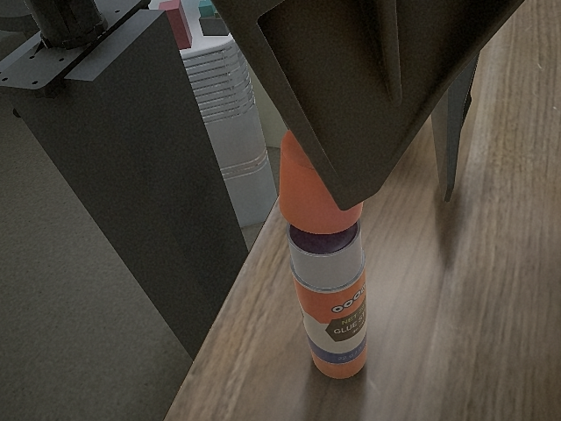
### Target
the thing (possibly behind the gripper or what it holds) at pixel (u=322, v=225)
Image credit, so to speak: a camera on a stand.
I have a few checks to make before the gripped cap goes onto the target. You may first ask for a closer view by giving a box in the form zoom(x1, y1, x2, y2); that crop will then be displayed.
zoom(260, 140, 410, 290)
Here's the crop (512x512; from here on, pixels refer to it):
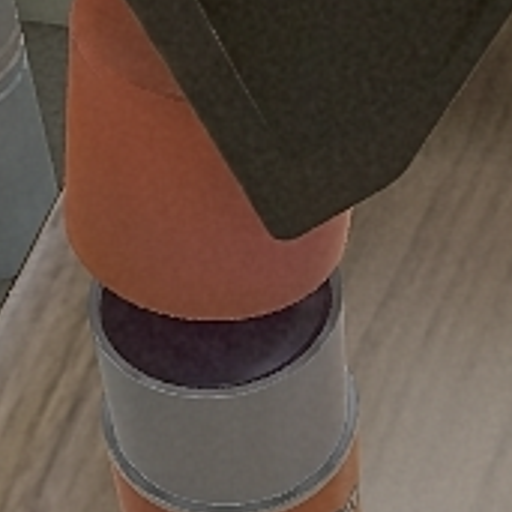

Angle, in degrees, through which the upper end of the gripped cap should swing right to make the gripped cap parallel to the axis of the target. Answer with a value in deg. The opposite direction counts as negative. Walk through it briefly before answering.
Lower end at (204, 216)
10 mm back along its center line: (212, 138)
If it were straight, that would be at (195, 143)
The difference has a component of 17.9 px right
At about 11.02 px/mm, that's 17.9 / 11.02 = 1.6 mm
Its upper end leans asin(1.6 / 10) = 9° that way, so its lower end points left
So: -9

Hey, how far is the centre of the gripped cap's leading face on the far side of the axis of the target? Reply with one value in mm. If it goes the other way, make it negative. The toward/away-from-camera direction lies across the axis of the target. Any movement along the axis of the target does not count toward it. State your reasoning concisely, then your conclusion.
Lower end at (204, 216), target at (213, 292)
Gap along the axis ≈ 5.0 mm
Pushed straight on, it lands at (209, 250)
Its miss has a component of 41.6 px to the far side
Scale that way ≈ 7.88 px/mm
Offset = 41.6 / 7.88 = 5.3 mm
So: 5.3

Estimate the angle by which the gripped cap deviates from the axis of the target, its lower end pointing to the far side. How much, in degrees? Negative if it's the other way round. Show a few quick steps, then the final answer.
If it were straight, the gripped cap would be seen about 42° from end-on
It's seen about 46° from end-on
Its upper end leans 46 - 42 = 4° to the far side, so its lower end points to the near side
So: -4

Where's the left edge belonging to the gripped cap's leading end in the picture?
(63, 218)

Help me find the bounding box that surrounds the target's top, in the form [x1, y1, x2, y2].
[87, 197, 343, 397]

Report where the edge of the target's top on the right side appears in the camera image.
(343, 275)

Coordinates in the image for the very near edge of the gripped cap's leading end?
(220, 322)

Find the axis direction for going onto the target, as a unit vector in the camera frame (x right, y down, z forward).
[0.15, 0.65, 0.74]
